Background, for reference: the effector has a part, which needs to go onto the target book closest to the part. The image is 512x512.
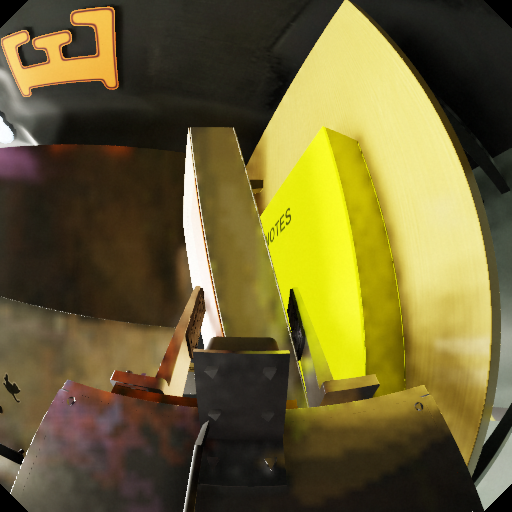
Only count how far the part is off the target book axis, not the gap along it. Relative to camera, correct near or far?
Near

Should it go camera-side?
Yes.

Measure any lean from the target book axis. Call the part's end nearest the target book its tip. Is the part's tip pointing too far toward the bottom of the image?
No

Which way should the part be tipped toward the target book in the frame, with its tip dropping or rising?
dropping

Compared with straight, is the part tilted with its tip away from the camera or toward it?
It's tilted with its tip away from the camera.

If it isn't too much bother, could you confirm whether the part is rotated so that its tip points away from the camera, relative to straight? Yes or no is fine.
Yes
